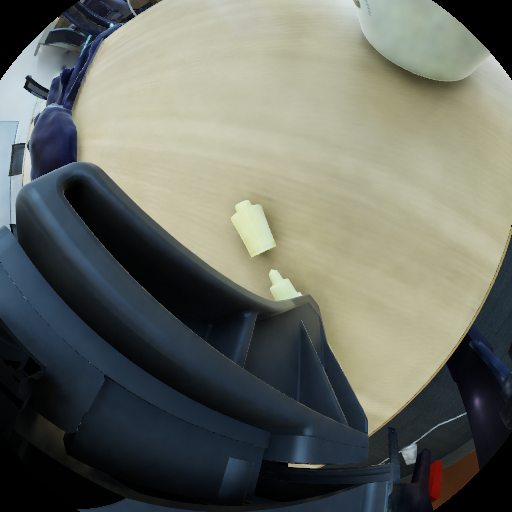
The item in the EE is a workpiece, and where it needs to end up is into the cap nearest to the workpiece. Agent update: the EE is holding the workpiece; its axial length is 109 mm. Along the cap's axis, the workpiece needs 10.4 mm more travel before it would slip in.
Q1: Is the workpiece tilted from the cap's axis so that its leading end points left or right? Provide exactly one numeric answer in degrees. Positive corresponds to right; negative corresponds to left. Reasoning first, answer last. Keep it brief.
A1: Leading end at [271, 269]
10 mm back along its center line: [280, 285]
If it were straight, that would be at [278, 286]
The difference has a component of 1.5 px right
At about 1.84 px/mm, that's 1.5 / 1.84 = 0.8 mm
Its back end leans asin(0.8 / 10) = 5° that way, so its leading end points left
So: -5
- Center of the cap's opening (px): [264, 251]
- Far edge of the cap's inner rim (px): [264, 251]
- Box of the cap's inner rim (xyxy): [253, 246, 274, 256]
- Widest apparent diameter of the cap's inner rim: 23 px
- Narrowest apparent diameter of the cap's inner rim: 0 px
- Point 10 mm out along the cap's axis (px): [271, 267]
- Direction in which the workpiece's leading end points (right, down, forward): [-0.49, -0.87, 0.03]
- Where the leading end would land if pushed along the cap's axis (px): [262, 252]
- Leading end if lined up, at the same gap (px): [271, 268]
